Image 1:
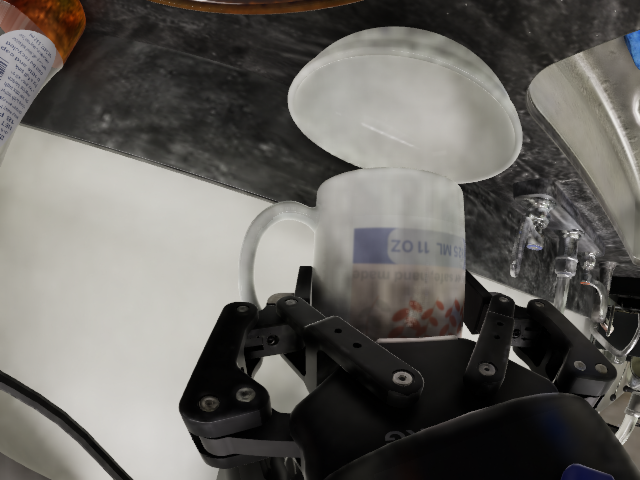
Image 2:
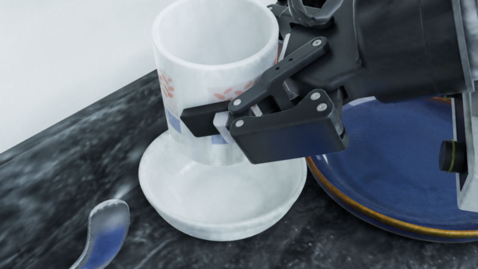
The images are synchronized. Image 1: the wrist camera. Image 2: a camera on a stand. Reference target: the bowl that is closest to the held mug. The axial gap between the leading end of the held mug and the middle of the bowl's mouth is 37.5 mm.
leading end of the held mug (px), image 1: (390, 194)
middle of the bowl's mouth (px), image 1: (401, 136)
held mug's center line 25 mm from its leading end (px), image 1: (389, 238)
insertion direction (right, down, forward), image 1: [0.27, -0.96, 0.10]
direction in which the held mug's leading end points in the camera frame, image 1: [0.06, -0.99, 0.15]
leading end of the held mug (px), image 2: (220, 126)
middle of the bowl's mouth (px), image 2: (222, 162)
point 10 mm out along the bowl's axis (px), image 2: (222, 153)
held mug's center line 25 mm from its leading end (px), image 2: (219, 104)
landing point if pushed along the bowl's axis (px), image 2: (221, 162)
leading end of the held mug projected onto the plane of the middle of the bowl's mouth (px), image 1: (402, 137)

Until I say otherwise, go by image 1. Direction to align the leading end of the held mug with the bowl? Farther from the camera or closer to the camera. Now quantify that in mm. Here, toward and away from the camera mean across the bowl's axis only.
1.1 mm closer

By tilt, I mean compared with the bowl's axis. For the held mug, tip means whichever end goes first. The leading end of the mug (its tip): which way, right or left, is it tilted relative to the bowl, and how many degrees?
Left, 12°

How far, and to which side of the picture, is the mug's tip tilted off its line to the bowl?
12° to the left

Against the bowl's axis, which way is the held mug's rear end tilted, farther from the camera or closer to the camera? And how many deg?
1 degree closer

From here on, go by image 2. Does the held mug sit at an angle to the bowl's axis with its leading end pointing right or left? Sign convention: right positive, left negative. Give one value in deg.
1
